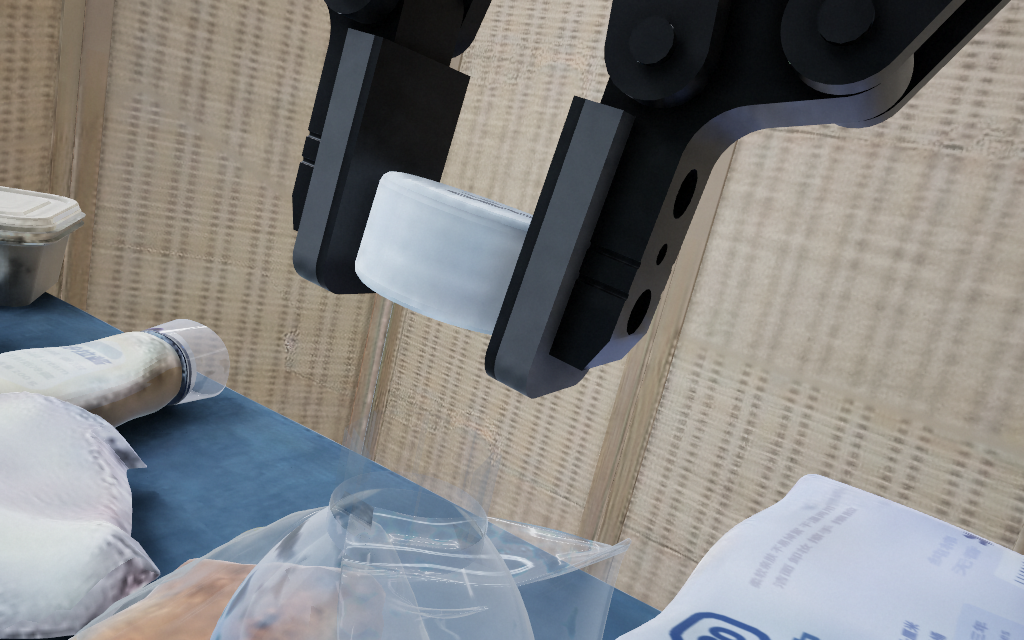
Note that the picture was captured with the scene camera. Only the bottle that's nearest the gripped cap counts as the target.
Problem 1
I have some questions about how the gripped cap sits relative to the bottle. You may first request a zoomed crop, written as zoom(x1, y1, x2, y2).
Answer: zoom(180, 120, 670, 610)
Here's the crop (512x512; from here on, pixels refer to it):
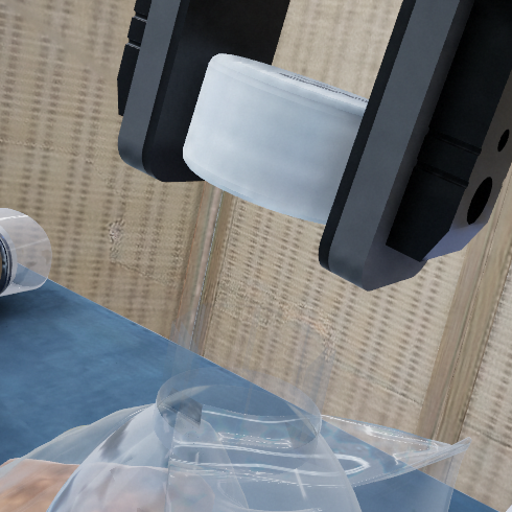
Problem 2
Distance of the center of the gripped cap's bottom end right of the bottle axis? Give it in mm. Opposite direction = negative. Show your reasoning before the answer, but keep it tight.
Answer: Bottom at (282, 191), bottle at (255, 335)
Gap along the axis ≈ 23.1 mm
Pushed straight on, it lands at (253, 335)
Its miss has a component of 1.8 px left
Scale that way ≈ 6.57 px/mm
Offset = 1.8 / 6.57 = 0.3 mm
=> -0.3
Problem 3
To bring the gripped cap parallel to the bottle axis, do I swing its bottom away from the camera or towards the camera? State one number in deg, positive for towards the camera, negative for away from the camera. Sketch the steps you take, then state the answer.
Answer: Bottom at (282, 191)
10 mm back along its center line: (304, 126)
If it were straight, that would be at (296, 124)
The difference has a component of 0.2 px away from the camera
At about 0.97 px/mm, that's 0.2 / 0.97 = 0.2 mm
Its back end leans asin(0.2 / 10) = 1° that way, so its bottom points towards the camera
=> -1
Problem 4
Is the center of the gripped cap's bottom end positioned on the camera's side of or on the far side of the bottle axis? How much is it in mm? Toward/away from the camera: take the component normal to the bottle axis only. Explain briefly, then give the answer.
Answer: Bottom at (282, 191), bottle at (255, 335)
Gap along the axis ≈ 23.1 mm
Pushed straight on, it lands at (253, 335)
Its miss has a component of 0.4 px towards the camera
Scale that way ≈ 2.72 px/mm
Offset = 0.4 / 2.72 = 0.1 mm
=> Camera's side, 0.1 mm
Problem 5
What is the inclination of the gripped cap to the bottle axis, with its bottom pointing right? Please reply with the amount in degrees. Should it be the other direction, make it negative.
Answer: -7
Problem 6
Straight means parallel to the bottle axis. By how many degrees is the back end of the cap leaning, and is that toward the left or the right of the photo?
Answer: 7°, toward the right.
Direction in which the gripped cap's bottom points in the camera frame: [-0.33, 0.92, 0.20]
